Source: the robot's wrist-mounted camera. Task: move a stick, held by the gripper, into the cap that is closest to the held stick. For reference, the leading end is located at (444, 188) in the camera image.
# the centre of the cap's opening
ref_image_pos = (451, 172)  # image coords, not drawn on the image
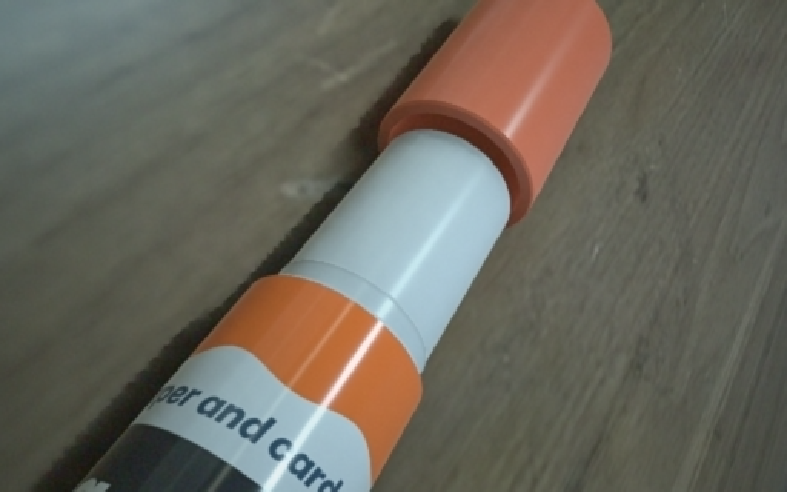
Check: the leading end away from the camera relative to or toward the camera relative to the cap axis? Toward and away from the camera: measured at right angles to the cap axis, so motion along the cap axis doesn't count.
Away
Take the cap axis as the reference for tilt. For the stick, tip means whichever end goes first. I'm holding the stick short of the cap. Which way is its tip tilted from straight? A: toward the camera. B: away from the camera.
B
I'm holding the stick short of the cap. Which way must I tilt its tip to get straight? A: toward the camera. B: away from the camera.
A
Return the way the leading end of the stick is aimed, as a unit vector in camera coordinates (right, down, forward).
[0.46, -0.65, 0.61]
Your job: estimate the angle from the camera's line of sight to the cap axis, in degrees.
51.4°
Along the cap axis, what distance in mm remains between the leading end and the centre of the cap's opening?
1.9 mm
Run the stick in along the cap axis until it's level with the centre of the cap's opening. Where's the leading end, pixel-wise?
(449, 180)
